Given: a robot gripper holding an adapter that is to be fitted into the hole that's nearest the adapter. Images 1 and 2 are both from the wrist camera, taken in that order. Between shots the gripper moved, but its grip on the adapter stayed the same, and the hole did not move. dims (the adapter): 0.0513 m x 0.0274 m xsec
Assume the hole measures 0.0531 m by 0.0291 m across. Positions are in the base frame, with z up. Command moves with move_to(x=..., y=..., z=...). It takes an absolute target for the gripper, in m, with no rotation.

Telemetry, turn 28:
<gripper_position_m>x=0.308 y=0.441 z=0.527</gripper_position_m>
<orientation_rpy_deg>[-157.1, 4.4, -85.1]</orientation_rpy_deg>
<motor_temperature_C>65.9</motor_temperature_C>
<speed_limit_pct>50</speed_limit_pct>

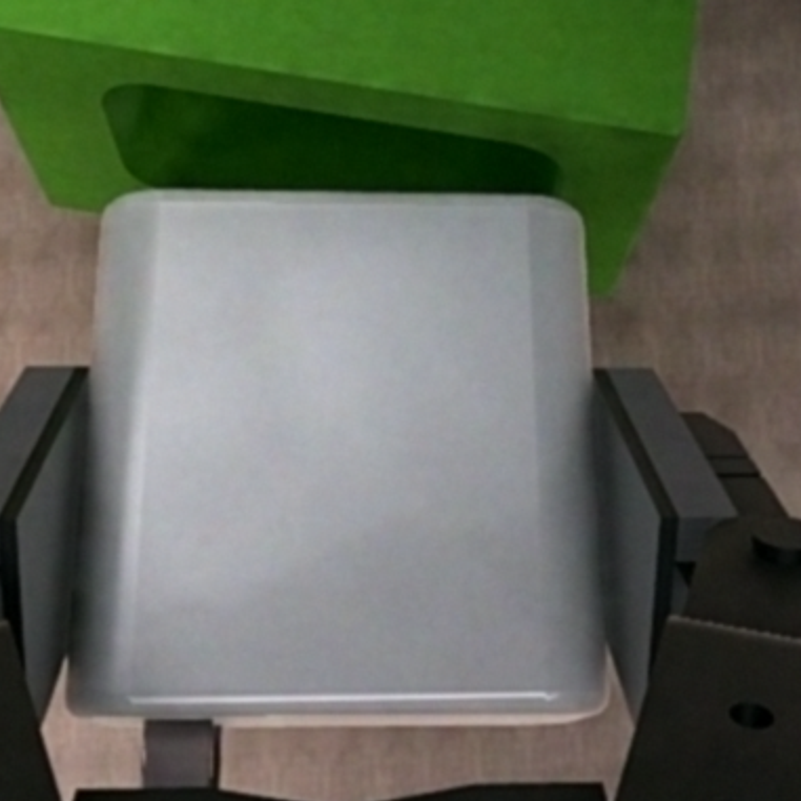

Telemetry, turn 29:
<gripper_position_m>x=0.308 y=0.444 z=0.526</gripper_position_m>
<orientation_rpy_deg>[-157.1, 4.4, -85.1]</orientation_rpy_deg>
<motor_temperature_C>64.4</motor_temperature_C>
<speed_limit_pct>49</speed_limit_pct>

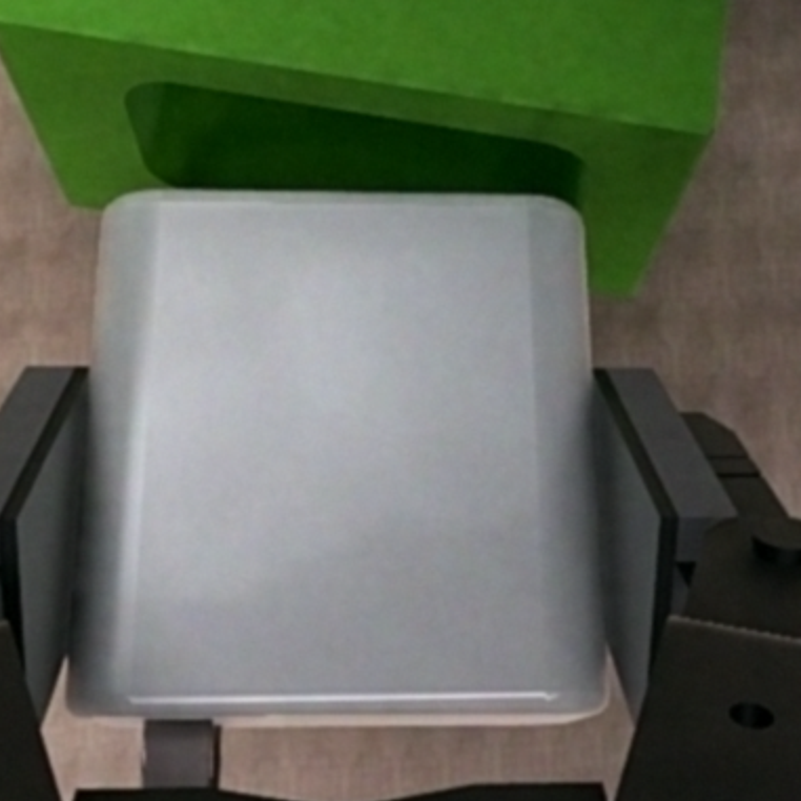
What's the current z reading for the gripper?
0.526 m
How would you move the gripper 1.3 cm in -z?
move_to(x=0.308, y=0.444, z=0.513)
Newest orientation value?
[-157.1, 4.4, -85.1]
